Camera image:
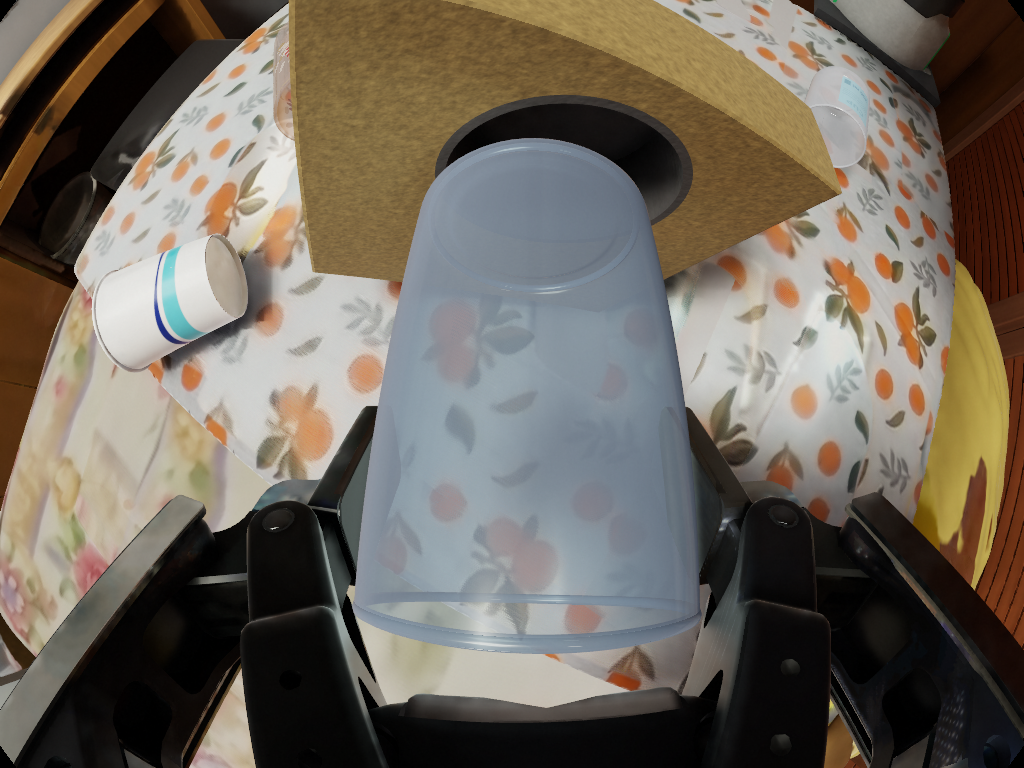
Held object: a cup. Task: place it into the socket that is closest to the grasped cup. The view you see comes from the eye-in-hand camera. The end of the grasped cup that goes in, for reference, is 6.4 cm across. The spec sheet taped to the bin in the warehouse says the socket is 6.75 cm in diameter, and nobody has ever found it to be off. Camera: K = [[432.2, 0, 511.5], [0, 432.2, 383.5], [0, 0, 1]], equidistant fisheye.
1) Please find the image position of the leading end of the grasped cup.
(534, 225)
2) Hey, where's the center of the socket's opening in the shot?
(564, 186)
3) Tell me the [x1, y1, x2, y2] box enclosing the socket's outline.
[444, 103, 683, 239]
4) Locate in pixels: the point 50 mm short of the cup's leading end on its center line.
(532, 392)
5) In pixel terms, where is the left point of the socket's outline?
(447, 189)
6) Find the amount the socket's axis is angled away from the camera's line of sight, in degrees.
55.1°
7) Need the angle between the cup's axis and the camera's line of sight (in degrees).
45.9°
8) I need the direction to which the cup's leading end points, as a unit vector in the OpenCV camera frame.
[0.03, -0.92, 0.39]
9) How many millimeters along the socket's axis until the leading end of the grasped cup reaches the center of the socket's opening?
12.0 mm
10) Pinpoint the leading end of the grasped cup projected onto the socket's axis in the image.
(565, 221)
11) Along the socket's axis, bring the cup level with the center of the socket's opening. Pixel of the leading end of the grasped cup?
(534, 190)
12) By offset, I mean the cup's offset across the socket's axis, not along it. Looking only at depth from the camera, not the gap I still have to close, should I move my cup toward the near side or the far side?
Toward the near side.
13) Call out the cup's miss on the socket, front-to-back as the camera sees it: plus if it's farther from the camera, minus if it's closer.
+2.5 mm
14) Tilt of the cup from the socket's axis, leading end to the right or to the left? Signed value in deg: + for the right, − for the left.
-0.9
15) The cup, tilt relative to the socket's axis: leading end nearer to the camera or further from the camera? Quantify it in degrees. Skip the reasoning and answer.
further, 14.5°
